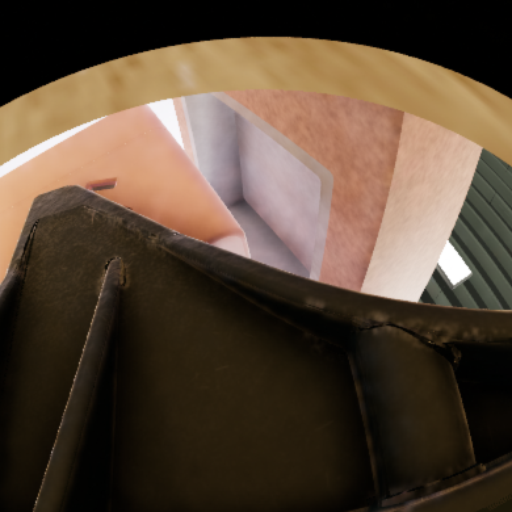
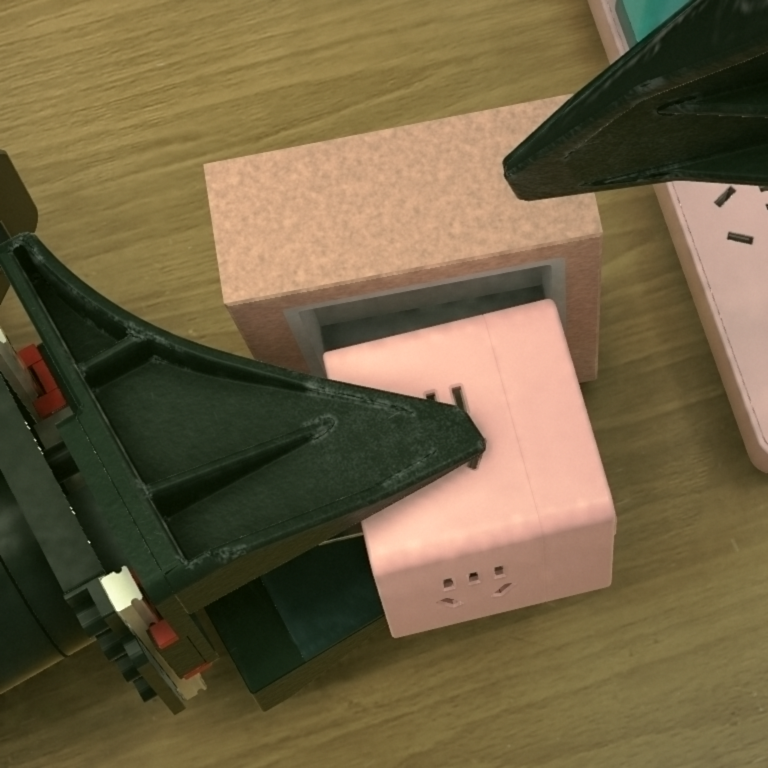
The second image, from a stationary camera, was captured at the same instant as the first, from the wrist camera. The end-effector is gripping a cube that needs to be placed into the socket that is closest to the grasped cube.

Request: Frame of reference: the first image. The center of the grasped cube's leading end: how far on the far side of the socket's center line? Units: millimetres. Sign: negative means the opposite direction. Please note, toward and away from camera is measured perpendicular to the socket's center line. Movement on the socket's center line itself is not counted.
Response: 0.6
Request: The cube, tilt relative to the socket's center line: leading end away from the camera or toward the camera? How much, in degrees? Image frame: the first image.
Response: Toward, 8 degrees
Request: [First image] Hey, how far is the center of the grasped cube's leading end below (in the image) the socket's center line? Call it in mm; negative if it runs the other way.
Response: -0.6
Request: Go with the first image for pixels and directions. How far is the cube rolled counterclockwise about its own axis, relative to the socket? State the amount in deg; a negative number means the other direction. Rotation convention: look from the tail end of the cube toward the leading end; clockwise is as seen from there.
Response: -2
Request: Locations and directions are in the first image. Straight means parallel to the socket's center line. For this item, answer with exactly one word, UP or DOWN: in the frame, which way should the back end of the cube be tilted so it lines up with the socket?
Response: UP
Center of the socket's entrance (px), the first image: x=245, y=204
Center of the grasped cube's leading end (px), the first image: x=211, y=218
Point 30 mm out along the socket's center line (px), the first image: x=155, y=247
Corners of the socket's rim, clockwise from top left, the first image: x=178, y=71, x=321, y=179, x=298, y=335, x=208, y=215
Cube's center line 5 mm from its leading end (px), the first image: x=196, y=226
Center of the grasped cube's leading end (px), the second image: x=443, y=368
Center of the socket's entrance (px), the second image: x=433, y=328
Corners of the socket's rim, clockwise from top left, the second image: x=297, y=311, x=551, y=264, x=554, y=342, x=329, y=384
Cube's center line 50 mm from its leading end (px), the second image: x=490, y=546
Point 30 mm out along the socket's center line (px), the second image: x=453, y=438
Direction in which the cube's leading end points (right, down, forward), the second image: [-0.22, -0.88, 0.42]
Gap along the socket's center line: 11.3 mm
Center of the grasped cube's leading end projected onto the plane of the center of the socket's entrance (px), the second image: x=436, y=327
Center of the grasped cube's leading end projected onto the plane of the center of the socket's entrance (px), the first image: x=244, y=202
